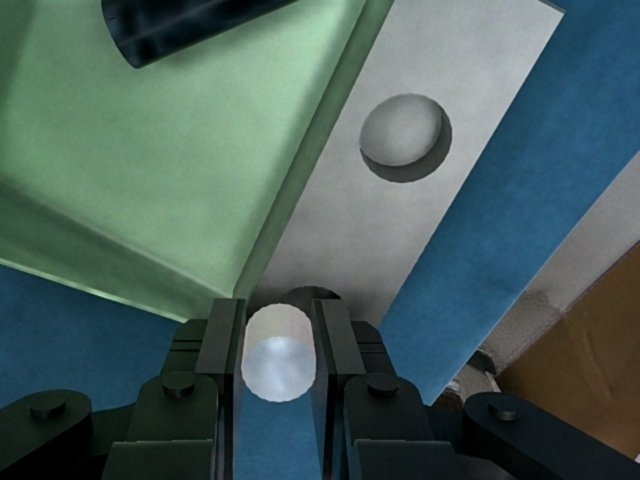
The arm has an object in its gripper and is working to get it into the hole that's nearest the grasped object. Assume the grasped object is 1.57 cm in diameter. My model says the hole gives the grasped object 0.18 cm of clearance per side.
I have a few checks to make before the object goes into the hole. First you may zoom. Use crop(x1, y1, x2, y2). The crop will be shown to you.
crop(180, 220, 420, 460)
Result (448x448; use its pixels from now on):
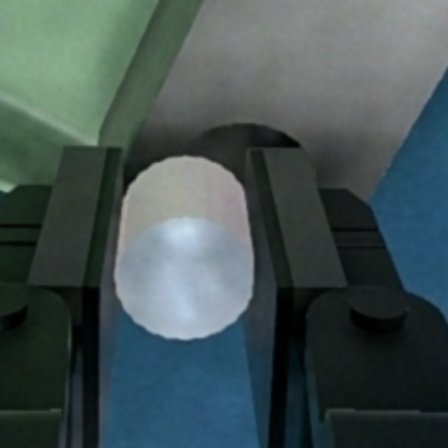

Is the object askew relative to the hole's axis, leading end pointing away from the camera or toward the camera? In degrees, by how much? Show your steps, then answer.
Leading end at (185,214)
10 mm back along its center line: (185,252)
If it were straight, that would be at (186,266)
The difference has a component of 12.3 px toward the camera
At about 6.86 px/mm, that's 12.3 / 6.86 = 1.8 mm
Its back end leans asin(1.8 / 10) = 10° that way, so its leading end points away from the camera
So: 10 deg away

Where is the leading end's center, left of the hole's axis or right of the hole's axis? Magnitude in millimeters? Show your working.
Leading end at (185,214), hole at (240,187)
Gap along the axis ≈ 5.6 mm
Pushed straight in, it lands at (185,187)
Its miss has a component of 55.3 px left
Scale that way ≈ 7.85 px/mm
Offset = 55.3 / 7.85 = 7.0 mm
So: 7.0 mm left
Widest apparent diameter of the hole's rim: 152 px
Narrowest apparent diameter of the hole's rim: 124 px
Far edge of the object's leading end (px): (188,271)
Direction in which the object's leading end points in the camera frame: [-0.06, -0.31, 0.95]
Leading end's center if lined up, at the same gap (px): (243,213)
